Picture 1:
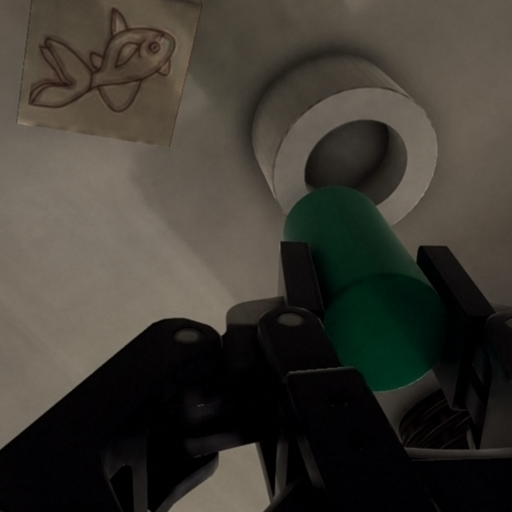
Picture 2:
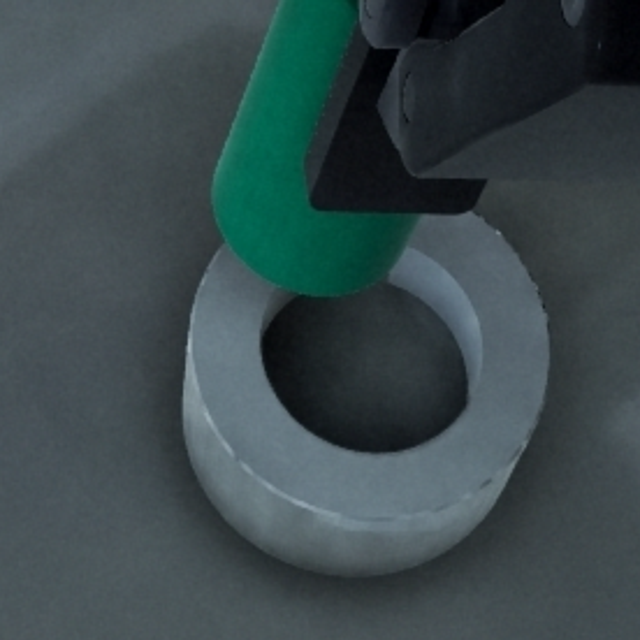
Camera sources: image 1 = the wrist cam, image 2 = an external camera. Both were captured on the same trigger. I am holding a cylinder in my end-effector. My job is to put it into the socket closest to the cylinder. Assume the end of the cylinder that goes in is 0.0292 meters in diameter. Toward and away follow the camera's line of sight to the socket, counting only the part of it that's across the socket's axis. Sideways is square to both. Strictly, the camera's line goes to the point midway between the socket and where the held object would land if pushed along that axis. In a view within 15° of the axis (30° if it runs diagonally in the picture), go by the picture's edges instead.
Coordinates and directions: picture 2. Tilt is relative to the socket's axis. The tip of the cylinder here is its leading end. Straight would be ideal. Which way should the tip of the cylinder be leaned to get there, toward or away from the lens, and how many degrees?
Away from the lens, 11.2°
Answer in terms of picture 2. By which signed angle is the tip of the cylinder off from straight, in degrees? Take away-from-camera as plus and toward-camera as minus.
-11.2°
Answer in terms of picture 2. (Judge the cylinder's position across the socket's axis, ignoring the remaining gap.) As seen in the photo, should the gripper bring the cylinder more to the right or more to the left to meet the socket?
It should bring it more to the right.
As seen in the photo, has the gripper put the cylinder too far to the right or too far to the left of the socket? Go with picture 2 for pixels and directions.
It has put it too far to the left.
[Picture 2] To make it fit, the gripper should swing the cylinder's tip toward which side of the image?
Right
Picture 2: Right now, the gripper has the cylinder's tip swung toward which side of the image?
Left
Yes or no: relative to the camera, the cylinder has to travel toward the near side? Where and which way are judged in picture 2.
Yes
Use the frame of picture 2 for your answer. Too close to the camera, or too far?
Too far.
